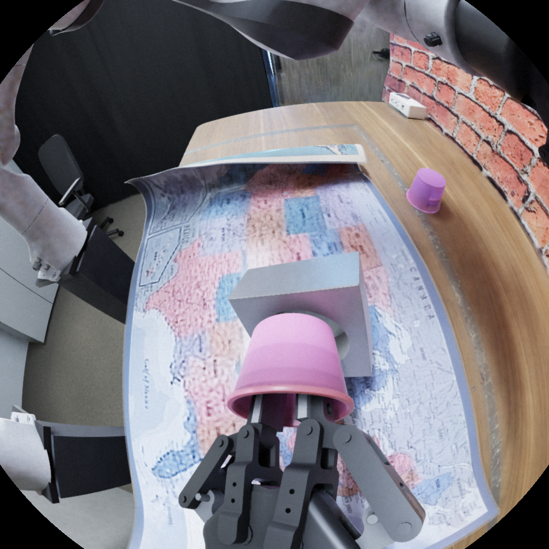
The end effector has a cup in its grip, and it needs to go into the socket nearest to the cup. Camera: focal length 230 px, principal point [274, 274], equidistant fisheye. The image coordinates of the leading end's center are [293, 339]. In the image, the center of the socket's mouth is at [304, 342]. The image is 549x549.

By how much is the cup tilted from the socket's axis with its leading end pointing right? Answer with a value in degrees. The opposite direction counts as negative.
-13

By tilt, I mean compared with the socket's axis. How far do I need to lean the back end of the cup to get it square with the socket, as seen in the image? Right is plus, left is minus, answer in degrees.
-13°

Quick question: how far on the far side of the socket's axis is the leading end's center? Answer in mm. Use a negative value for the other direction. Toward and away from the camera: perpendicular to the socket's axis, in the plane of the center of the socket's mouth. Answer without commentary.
-9.5
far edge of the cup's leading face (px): [287, 359]
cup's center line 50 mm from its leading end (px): [290, 408]
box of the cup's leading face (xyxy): [252, 312, 333, 359]
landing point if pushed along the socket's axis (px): [295, 331]
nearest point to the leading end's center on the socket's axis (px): [302, 350]
